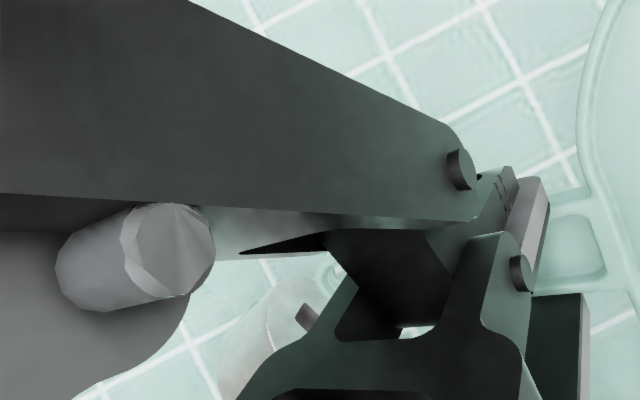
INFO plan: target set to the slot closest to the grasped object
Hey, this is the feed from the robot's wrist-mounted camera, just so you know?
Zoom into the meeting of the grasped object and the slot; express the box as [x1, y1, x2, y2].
[220, 180, 440, 400]
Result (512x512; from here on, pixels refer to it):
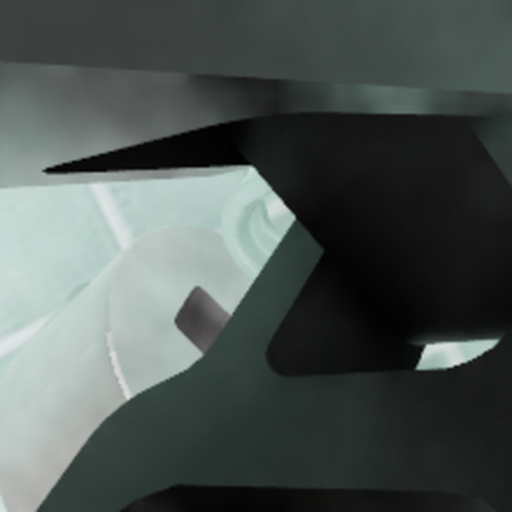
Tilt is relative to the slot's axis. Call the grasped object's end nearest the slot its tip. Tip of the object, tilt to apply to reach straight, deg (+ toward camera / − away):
8°
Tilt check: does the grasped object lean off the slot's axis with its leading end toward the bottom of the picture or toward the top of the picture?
Up
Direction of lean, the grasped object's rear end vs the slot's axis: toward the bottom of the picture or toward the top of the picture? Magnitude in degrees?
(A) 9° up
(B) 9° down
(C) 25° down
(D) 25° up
C
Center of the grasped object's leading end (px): [238, 235]
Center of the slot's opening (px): [239, 355]
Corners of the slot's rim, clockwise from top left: [197, 282], [305, 389], [283, 434], [169, 320]
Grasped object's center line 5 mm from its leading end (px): [265, 231]
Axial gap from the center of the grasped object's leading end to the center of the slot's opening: 12.1 mm
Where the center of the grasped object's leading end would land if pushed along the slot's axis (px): [187, 282]
